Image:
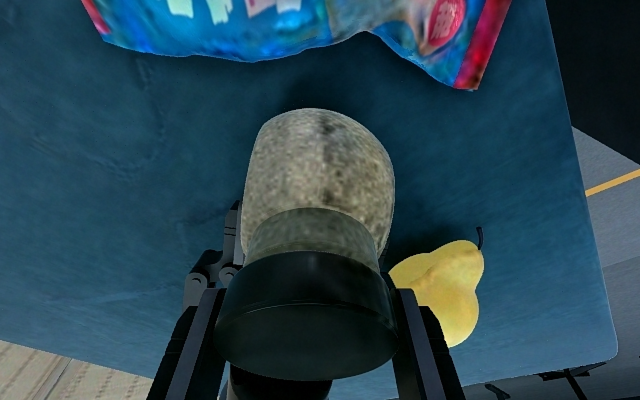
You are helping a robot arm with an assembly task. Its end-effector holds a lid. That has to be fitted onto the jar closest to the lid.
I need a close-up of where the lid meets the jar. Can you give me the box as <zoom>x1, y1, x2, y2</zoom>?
<zoom>150, 150, 400, 400</zoom>
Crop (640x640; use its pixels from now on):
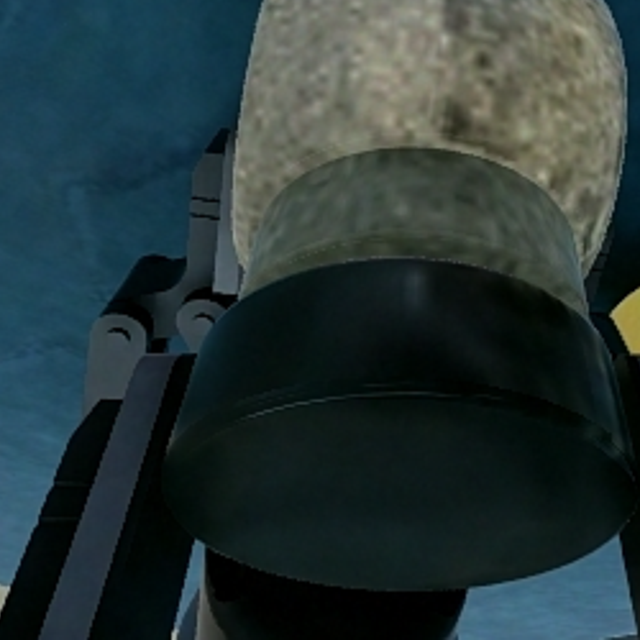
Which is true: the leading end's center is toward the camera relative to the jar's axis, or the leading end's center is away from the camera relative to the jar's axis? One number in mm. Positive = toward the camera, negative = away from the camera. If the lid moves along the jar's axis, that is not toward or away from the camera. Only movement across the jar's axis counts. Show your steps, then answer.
Leading end at (406, 386), jar at (411, 350)
Gap along the axis ≈ 4.9 mm
Pushed straight on, it lands at (408, 356)
Its miss has a component of 5.4 px away from the camera
Scale that way ≈ 3.48 px/mm
Offset = 5.4 / 3.48 = 1.6 mm
So: -1.6
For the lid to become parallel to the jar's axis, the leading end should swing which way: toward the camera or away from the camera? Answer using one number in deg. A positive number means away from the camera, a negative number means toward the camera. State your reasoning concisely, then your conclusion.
Leading end at (406, 386)
10 mm back along its center line: (403, 454)
If it were straight, that would be at (403, 455)
The difference has a component of 1.0 px toward the camera
At about 3.17 px/mm, that's 1.0 / 3.17 = 0.3 mm
Its back end leans asin(0.3 / 10) = 2° that way, so its leading end points away from the camera
So: -2
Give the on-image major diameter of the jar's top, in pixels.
362 px
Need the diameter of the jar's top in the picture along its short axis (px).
197 px
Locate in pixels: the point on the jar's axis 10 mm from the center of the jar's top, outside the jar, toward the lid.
(409, 415)
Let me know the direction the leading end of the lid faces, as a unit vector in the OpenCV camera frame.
[0.00, -0.62, 0.78]
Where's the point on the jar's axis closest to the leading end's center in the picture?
(410, 380)
